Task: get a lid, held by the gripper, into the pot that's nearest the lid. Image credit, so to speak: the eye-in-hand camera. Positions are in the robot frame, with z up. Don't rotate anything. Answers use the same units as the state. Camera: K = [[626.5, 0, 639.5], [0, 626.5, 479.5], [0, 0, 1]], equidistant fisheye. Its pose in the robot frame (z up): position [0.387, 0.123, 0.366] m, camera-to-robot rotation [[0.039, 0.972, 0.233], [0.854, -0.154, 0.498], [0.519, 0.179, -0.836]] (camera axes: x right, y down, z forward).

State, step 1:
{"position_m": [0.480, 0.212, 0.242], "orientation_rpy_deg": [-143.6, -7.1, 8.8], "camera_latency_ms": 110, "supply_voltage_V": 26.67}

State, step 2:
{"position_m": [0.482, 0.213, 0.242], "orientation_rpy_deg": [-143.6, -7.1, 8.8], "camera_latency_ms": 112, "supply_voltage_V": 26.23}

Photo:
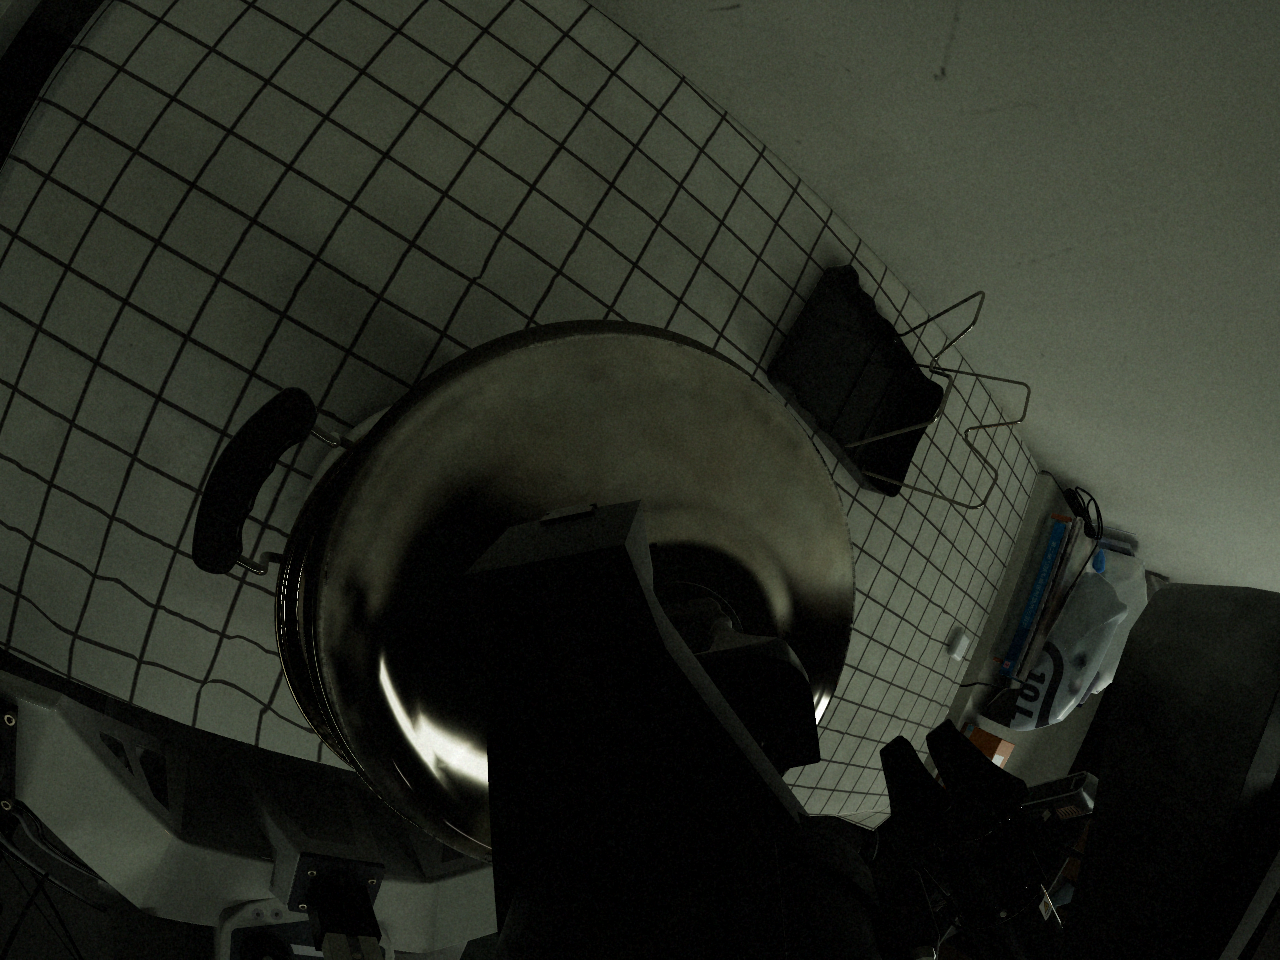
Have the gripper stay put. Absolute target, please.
[0.482, 0.213, 0.242]

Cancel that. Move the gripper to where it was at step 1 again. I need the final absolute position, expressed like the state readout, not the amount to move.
[0.480, 0.212, 0.242]

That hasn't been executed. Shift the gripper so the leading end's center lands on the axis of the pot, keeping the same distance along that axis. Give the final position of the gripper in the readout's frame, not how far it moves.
[0.511, 0.201, 0.242]

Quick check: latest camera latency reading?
112 ms
